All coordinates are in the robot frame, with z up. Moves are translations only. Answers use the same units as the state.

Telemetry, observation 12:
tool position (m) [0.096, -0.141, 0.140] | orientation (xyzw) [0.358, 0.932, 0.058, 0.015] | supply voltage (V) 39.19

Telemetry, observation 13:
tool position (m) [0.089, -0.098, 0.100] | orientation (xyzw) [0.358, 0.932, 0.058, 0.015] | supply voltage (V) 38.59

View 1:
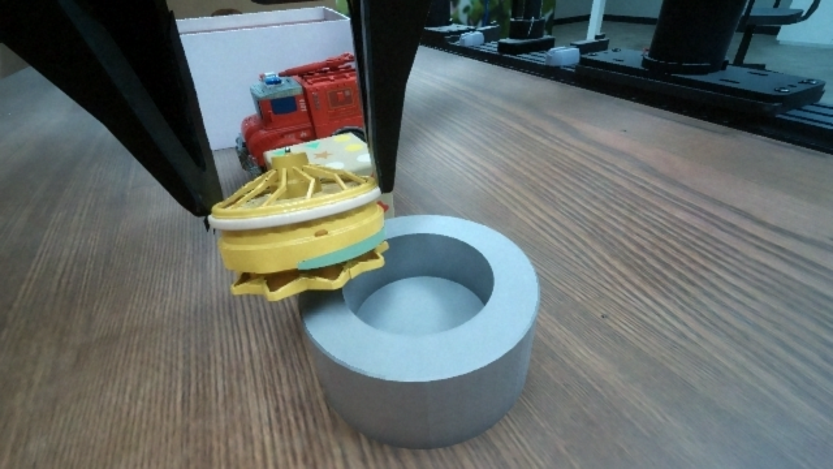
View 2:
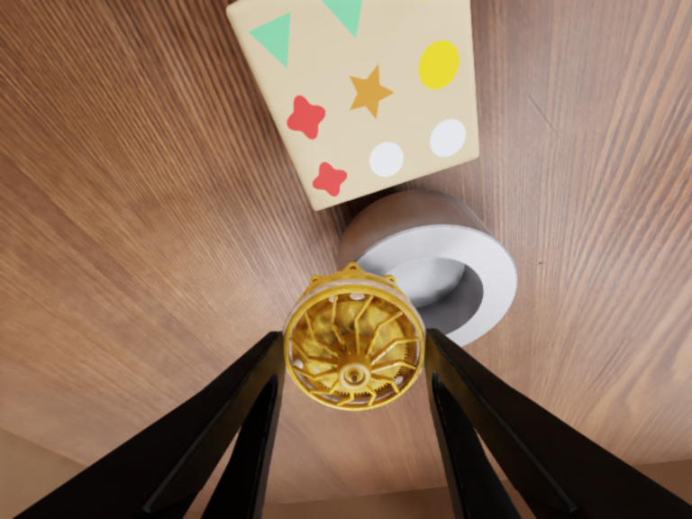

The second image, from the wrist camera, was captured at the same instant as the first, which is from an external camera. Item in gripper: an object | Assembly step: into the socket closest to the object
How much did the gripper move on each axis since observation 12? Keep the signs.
[-0.007, 0.043, -0.040]
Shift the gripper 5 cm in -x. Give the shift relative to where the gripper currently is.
[-0.050, 0.000, 0.000]
